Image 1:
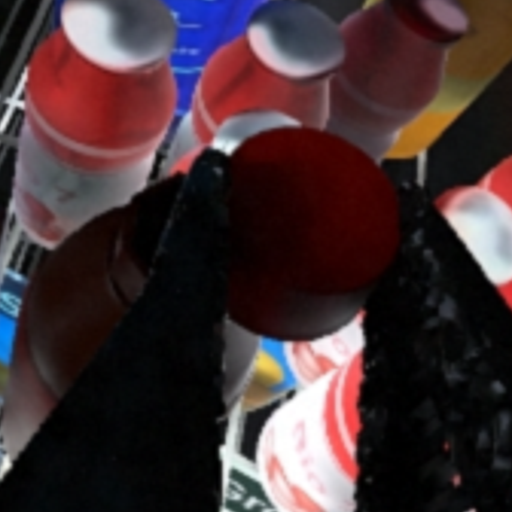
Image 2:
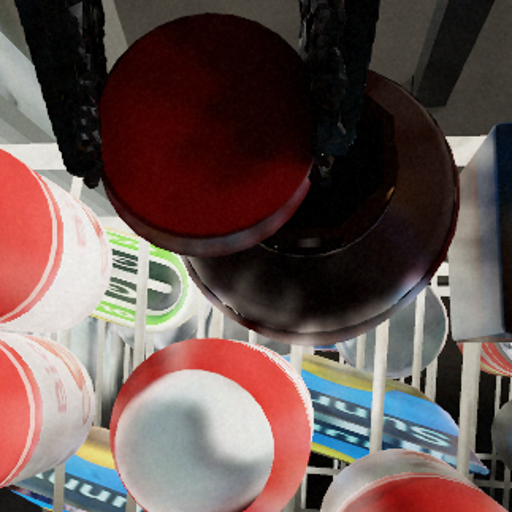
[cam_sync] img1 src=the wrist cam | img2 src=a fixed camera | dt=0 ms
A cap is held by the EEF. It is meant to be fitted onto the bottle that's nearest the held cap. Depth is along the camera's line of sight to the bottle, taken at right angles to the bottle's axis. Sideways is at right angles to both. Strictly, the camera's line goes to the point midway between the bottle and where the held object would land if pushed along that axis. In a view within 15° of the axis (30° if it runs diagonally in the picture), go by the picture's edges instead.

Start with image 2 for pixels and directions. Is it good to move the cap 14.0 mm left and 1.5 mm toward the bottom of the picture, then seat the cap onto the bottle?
Not yet. That move goes the wrong way. Swing the cap's tail end 5° left, pivoting on its lower end. Move the cap 14.0 mm right and 1.5 mm toward the bottom of the picture. Then slide it straight on.
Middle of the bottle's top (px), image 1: (196,235)
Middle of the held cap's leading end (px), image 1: (285,252)
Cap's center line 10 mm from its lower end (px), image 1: (302,222)
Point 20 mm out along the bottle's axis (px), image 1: (232,173)
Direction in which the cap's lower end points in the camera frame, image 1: [-0.28, 0.51, 0.81]
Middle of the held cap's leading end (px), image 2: (206,149)
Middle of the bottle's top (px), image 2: (308,159)
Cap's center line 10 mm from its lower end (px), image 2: (204,135)
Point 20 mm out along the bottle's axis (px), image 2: (307,128)
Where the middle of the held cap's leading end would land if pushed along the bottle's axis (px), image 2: (209,155)
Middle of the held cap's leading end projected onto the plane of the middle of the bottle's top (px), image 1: (275,263)
